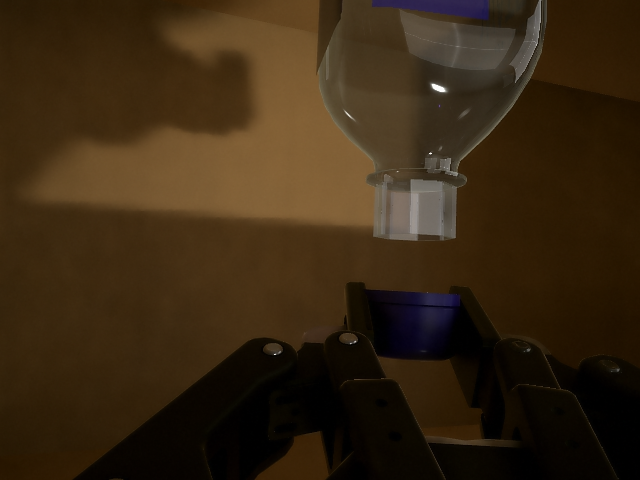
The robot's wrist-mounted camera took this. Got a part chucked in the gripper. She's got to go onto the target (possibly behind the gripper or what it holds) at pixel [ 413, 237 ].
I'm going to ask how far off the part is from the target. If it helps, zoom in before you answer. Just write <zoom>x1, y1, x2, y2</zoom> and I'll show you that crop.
<zoom>320, 180, 540, 400</zoom>
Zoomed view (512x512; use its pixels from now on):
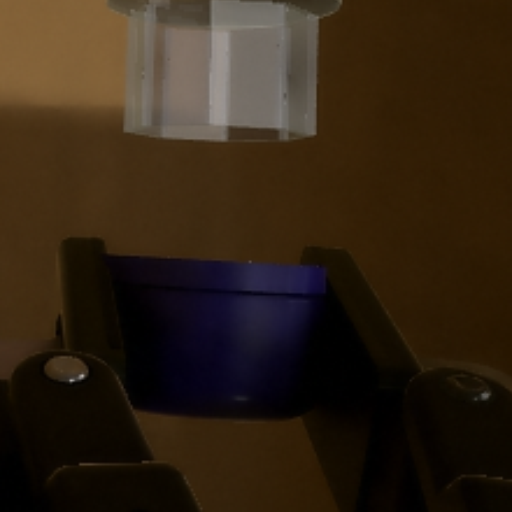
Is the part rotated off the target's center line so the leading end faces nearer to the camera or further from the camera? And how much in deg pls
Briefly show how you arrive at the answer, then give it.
If it were straight, the part would be seen about 91° from end-on
It's seen about 90° from end-on
Its tail end leans 91 - 90 = 1° nearer to the camera, so its leading end points further from the camera
Final answer: Further, 1°
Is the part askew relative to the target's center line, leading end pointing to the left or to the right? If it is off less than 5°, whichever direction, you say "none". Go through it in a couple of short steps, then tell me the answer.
Leading end at (210, 260)
20 mm back along its center line: (204, 408)
If it were straight, that would be at (206, 408)
The difference has a component of 1.6 px to the left
At about 7.49 px/mm, that's 1.6 / 7.49 = 0.2 mm
Its tail end leans asin(0.2 / 20) = 1° that way, so its leading end points to the right
Final answer: none
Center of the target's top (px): (217, 133)
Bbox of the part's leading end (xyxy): [98, 253, 326, 266]
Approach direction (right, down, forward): [0.04, -1.00, 0.08]
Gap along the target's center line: 17.3 mm
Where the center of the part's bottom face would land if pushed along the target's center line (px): (214, 135)
